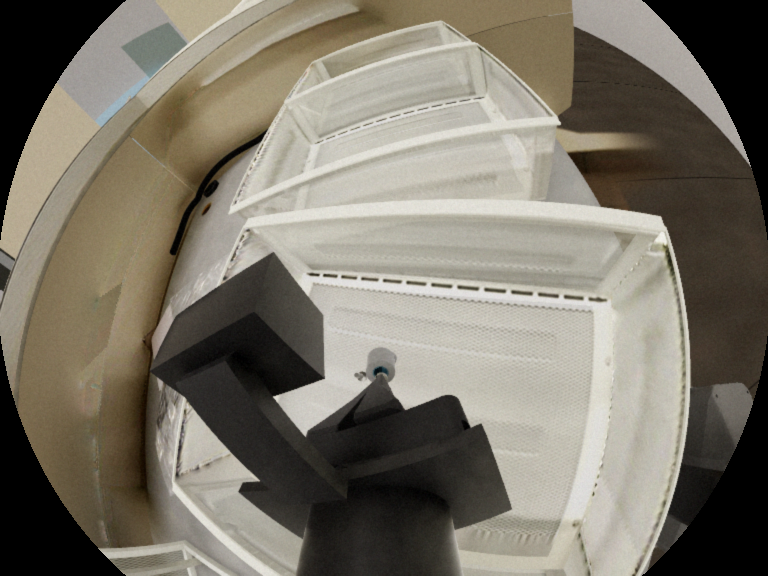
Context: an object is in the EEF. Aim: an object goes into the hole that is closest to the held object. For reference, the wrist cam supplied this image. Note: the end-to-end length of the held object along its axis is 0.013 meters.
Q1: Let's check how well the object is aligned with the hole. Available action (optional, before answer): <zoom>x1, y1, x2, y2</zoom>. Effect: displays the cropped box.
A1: <zoom>320, 320, 420, 420</zoom>
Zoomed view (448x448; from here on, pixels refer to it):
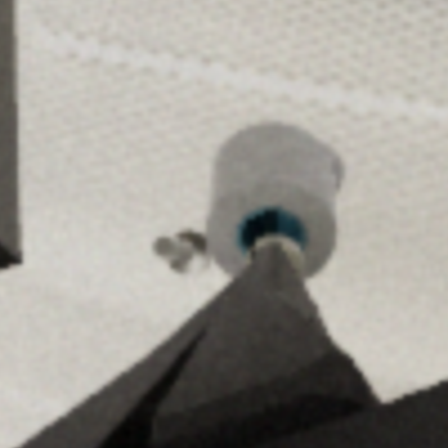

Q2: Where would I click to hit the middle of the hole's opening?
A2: [271, 237]

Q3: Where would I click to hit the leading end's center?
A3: [275, 258]

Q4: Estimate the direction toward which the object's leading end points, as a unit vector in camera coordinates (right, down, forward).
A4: [0.00, -0.25, 0.97]

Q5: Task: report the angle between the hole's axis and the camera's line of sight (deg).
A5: 33°

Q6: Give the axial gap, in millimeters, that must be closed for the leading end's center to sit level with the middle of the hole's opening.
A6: 10.4 mm

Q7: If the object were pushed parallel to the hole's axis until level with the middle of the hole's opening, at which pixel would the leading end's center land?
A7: [275, 224]

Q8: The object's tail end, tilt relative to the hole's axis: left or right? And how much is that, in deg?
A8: Can't tell exactly from this view: somewhere between 13° left and 25° right. A closer look or another angle would help.

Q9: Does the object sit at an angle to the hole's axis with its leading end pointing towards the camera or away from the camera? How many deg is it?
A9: Hard to tell from this view: somewhere between 22° towards and 15° away. I'd look again from closer, or from another side.
